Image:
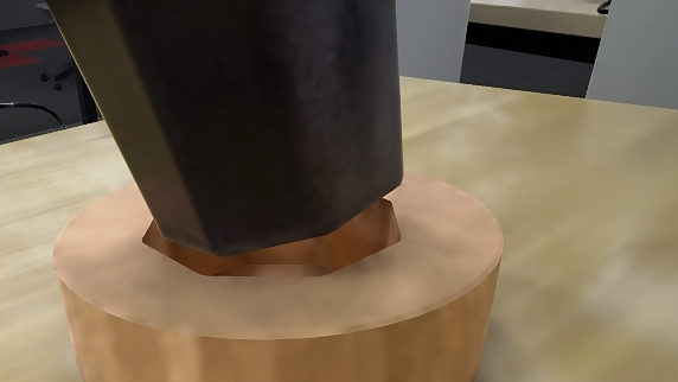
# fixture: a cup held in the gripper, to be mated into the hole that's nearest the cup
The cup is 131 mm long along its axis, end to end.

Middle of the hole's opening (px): (270, 220)
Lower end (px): (280, 194)
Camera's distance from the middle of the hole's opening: 14.6 cm
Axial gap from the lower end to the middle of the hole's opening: 8 mm
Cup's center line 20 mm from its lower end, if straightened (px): (279, 96)
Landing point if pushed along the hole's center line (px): (280, 228)

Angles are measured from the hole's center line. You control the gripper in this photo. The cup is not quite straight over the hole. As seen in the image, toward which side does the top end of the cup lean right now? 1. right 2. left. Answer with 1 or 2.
2

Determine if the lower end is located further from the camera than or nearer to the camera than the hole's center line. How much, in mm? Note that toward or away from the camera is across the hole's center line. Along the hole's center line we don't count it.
5 mm nearer

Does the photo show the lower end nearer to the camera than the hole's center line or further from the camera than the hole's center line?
Nearer

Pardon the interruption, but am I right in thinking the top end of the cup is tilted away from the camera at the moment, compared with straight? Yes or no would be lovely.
No

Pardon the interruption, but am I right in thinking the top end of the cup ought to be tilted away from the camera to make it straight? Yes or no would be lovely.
Yes
